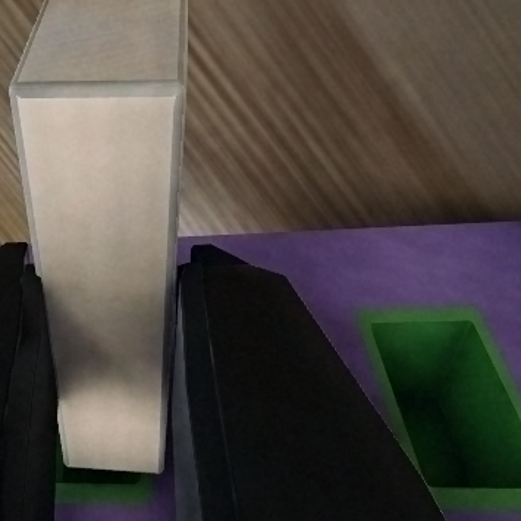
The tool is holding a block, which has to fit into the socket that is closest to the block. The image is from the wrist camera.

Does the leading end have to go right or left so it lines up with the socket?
Left
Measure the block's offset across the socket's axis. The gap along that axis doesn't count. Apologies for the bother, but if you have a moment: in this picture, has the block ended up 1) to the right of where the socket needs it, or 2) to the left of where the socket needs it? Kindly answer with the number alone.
1
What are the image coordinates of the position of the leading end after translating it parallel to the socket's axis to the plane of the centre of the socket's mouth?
[120, 397]
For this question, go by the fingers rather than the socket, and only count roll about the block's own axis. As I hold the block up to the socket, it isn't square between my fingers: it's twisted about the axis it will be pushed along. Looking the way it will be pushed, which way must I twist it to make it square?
Counterclockwise
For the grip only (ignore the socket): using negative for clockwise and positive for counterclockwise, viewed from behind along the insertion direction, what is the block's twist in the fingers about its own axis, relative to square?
-5°
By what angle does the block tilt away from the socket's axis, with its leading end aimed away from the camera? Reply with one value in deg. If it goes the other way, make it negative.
-1
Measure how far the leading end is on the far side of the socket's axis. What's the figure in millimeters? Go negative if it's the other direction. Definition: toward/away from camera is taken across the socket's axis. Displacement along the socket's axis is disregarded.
-0.6
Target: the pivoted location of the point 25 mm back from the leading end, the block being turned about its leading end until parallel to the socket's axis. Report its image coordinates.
[105, 286]
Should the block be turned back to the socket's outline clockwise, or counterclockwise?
counterclockwise
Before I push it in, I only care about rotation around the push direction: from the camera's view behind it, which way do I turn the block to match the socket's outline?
Counterclockwise
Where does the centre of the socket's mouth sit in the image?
[93, 398]
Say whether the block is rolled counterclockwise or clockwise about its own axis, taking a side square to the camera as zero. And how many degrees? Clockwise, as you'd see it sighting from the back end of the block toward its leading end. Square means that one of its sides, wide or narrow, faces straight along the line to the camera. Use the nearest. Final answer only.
5° clockwise
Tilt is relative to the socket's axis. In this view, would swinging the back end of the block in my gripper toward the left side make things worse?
No
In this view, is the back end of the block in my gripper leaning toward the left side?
No
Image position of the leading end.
[120, 392]
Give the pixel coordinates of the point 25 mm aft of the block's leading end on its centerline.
[117, 282]
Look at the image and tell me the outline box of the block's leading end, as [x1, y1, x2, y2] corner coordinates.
[62, 325, 167, 477]
